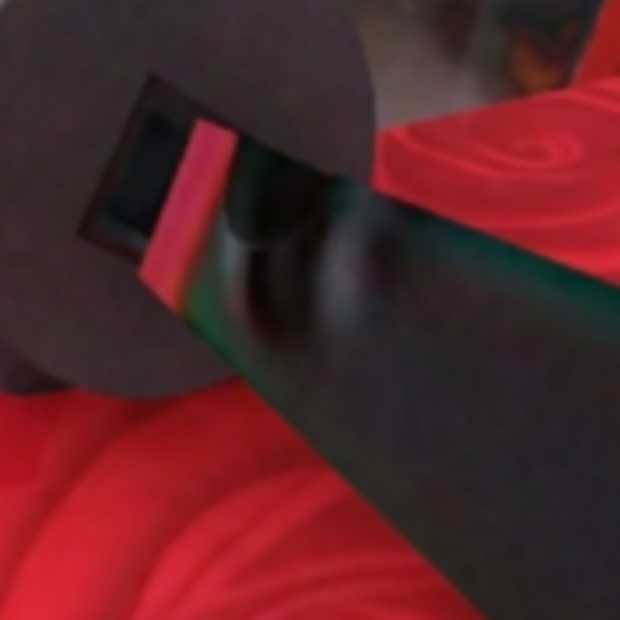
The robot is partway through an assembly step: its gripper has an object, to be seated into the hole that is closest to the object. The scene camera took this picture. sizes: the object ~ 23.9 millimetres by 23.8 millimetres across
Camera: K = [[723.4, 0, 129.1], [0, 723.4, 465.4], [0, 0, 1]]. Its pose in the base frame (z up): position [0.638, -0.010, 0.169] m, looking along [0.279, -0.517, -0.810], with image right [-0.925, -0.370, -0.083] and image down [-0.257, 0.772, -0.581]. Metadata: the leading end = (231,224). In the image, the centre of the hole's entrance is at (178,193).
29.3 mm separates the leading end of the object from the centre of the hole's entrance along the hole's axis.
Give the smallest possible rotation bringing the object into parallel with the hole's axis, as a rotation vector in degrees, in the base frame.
[1, 1, 0]
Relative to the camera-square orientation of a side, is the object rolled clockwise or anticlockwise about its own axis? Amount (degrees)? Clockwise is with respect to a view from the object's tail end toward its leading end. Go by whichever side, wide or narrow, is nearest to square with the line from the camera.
anticlockwise, 10 degrees
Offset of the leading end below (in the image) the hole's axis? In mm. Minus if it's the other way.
0
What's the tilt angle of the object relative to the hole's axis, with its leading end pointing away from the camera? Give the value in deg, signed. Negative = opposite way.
0
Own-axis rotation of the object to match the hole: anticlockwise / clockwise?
clockwise
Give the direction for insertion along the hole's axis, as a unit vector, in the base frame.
[0.65, -0.69, -0.31]
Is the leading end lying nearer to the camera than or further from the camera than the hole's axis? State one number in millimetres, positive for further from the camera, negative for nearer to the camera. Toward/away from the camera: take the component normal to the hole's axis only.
-3
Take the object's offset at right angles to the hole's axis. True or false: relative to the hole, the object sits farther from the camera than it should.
False
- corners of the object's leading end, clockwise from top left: (198,118), (324,173), (259,312), (138,275)
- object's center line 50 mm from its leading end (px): (441,356)
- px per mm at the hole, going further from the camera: 4.7
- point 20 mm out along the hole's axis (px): (222,219)
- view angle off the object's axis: 31 degrees
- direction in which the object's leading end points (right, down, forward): [-0.32, -0.53, 0.78]
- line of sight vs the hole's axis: 26 degrees
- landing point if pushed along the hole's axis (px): (164,185)
